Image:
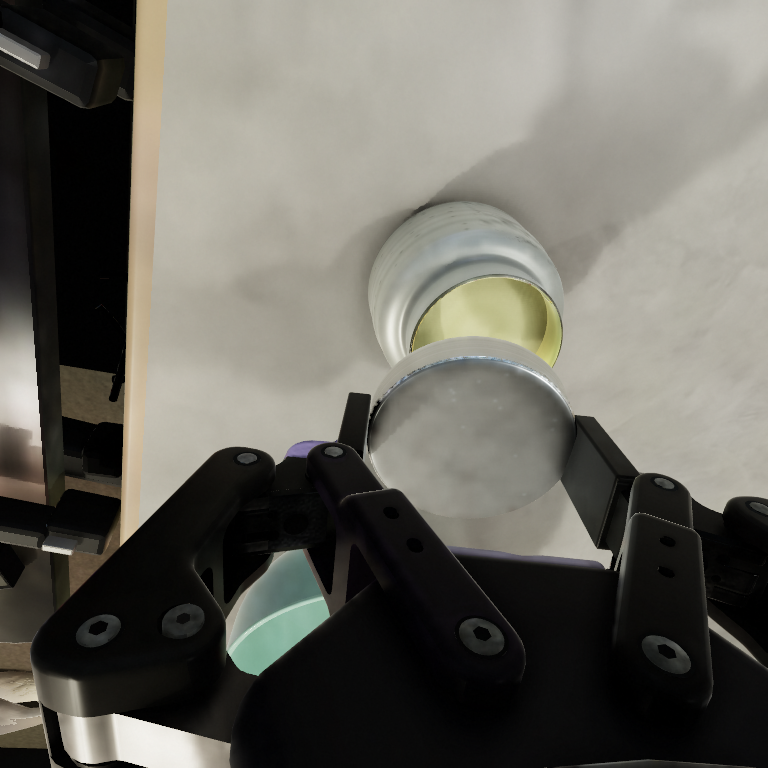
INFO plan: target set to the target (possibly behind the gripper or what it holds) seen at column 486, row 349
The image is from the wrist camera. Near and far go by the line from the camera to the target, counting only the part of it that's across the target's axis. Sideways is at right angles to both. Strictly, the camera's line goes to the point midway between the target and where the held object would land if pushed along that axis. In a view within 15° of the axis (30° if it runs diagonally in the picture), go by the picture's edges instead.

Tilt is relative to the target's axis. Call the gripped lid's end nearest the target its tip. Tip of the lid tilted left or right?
Right

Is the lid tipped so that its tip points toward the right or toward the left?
Its tip points toward the right.

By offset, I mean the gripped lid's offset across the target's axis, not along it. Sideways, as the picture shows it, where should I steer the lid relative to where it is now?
Further right

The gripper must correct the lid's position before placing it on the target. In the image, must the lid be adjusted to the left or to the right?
To the right

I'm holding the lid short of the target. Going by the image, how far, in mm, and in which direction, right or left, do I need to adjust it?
17 mm, right
